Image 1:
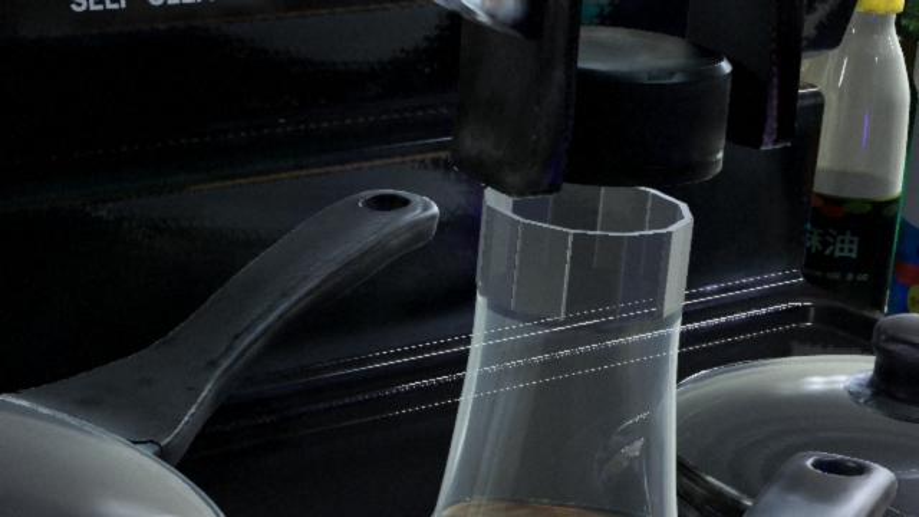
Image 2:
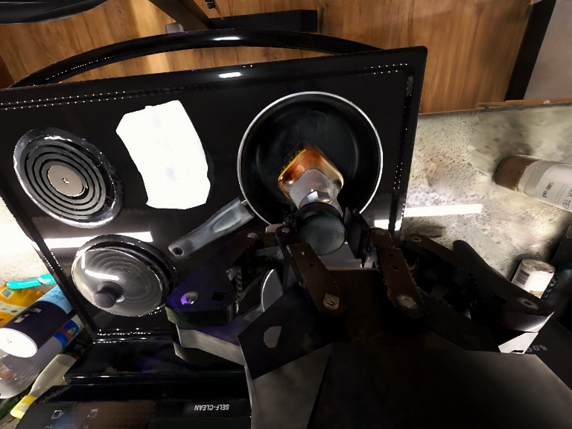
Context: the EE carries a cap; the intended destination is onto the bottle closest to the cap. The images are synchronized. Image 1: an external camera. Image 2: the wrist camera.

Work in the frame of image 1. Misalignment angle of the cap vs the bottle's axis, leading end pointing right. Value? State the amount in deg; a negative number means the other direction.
1
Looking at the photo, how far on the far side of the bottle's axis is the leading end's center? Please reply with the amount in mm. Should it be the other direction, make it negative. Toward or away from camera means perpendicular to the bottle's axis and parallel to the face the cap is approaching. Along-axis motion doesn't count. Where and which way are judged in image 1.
4.4
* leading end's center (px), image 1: (598, 163)
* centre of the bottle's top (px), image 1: (588, 204)
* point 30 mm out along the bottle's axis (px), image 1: (607, 24)
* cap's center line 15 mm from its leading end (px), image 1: (606, 74)
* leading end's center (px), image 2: (317, 223)
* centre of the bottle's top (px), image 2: (321, 217)
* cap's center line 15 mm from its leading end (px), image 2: (319, 233)
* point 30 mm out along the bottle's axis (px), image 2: (326, 236)
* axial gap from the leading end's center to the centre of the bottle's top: 5.9 mm
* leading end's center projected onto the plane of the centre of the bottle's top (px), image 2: (316, 220)
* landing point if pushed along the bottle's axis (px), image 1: (594, 197)
